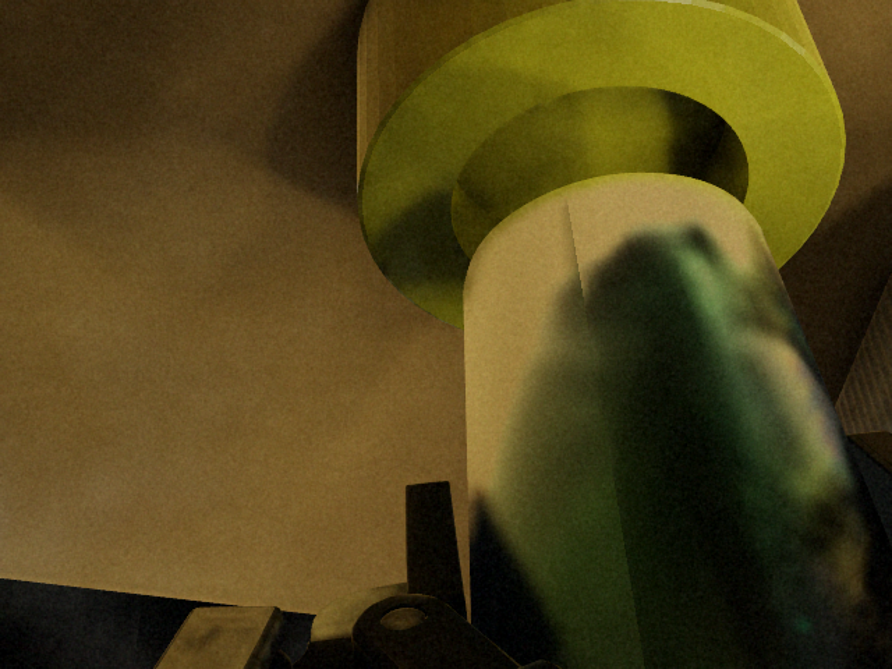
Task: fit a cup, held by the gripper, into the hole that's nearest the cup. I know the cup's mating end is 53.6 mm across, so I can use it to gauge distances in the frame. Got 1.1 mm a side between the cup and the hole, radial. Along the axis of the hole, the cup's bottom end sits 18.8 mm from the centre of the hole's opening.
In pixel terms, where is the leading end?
(608, 261)
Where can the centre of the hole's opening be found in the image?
(598, 203)
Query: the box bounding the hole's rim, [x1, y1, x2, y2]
[451, 85, 748, 298]
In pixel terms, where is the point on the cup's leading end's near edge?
(591, 170)
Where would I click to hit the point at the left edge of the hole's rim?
(454, 234)
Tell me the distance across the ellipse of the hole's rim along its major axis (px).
302 px
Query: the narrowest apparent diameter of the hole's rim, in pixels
206 px
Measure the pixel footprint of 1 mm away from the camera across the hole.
3.7
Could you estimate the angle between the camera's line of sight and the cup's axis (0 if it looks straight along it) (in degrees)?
54 degrees
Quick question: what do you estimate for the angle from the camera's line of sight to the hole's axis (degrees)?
46 degrees
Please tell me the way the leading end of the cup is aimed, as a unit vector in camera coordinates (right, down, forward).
[-0.08, -0.83, 0.56]
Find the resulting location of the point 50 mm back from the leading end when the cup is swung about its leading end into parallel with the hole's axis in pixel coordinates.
(659, 518)
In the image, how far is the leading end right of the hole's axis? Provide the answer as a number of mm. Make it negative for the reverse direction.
-0.2
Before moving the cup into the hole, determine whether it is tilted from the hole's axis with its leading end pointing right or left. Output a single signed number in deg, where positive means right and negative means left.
0
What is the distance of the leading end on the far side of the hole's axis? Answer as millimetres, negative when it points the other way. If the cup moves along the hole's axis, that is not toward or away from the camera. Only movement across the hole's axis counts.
-5.0
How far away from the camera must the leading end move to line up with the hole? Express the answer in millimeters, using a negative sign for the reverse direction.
5.0
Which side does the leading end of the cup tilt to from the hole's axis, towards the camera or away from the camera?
towards
